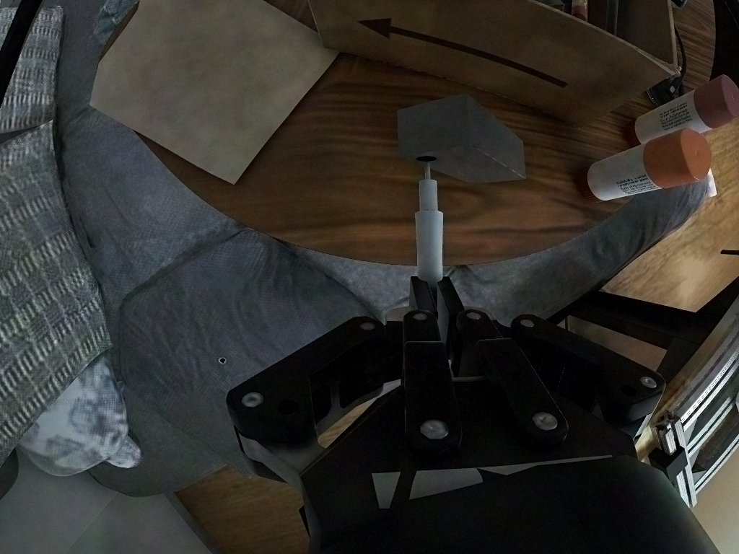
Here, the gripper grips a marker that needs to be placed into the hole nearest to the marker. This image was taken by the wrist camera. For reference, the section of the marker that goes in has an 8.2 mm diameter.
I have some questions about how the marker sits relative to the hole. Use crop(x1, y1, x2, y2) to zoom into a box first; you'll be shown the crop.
crop(380, 130, 480, 230)
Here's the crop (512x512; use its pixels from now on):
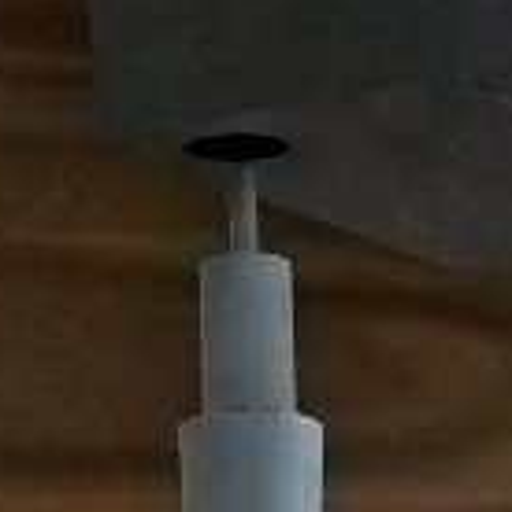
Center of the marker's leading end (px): [241, 163]
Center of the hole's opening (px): [236, 147]
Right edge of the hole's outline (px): [290, 146]
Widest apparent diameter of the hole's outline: 108 px
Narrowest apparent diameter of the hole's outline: 27 px
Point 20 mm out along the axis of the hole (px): [243, 360]
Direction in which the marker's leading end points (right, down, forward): [0.00, -1.00, 0.05]
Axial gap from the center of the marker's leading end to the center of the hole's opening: 1.0 mm
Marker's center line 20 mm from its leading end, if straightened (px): [247, 374]
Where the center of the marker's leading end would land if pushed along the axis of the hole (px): [240, 152]
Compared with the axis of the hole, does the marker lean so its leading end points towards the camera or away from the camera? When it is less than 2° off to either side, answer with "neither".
Away
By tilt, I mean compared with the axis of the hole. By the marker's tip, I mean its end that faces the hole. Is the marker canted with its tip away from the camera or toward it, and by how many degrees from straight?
Tip away from the camera, 6°
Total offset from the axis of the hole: 1.9 mm
